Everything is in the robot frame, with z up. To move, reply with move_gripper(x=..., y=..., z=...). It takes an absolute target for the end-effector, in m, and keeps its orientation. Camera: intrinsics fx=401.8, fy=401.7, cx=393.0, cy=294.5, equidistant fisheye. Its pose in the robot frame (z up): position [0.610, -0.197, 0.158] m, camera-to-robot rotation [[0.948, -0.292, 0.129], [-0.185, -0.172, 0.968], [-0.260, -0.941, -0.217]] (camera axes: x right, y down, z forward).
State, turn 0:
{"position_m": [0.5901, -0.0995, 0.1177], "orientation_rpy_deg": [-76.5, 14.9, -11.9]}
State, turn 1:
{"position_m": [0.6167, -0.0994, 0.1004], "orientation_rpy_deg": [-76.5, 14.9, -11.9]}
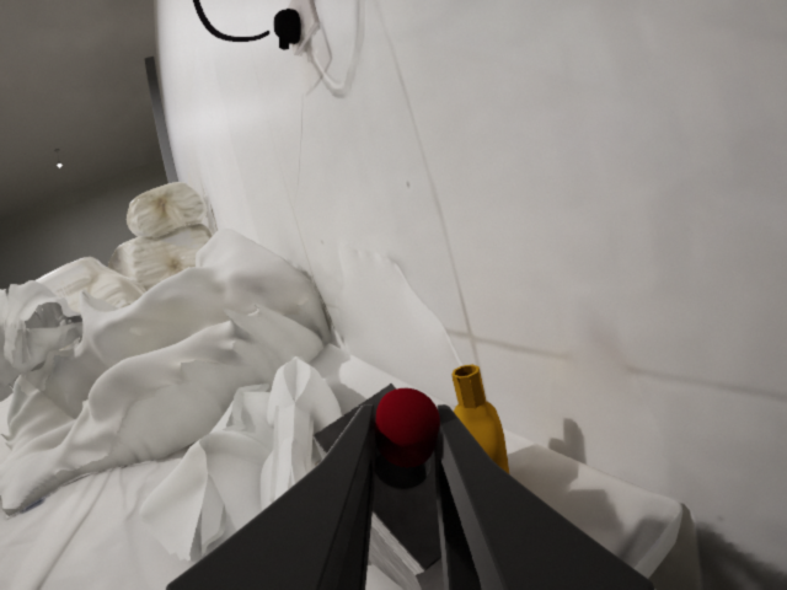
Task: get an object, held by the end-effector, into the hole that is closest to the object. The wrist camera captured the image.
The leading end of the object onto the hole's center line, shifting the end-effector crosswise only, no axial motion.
move_gripper(x=0.6159, y=-0.1003, z=0.0998)
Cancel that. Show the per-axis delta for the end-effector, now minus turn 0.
[0.0266, 0.0001, -0.0173]
